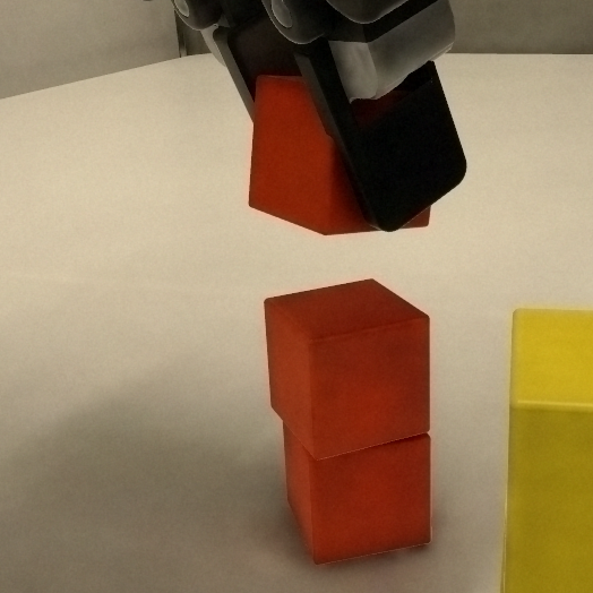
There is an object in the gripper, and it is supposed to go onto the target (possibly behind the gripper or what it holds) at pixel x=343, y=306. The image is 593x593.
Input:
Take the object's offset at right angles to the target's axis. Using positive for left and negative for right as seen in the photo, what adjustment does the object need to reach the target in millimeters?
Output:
-0.7 mm
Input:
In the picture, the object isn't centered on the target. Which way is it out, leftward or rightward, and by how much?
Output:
Leftward, 0.7 mm
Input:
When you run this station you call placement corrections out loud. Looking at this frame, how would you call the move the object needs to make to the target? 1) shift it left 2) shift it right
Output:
2
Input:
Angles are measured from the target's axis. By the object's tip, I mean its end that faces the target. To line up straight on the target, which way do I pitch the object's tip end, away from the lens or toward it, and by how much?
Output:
Away from the lens, 4.1°
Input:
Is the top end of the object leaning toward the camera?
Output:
No
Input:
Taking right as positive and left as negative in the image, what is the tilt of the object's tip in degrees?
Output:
-7.3°
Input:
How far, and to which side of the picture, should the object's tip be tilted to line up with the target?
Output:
7.3° to the right
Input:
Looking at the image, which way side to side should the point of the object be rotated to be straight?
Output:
Right
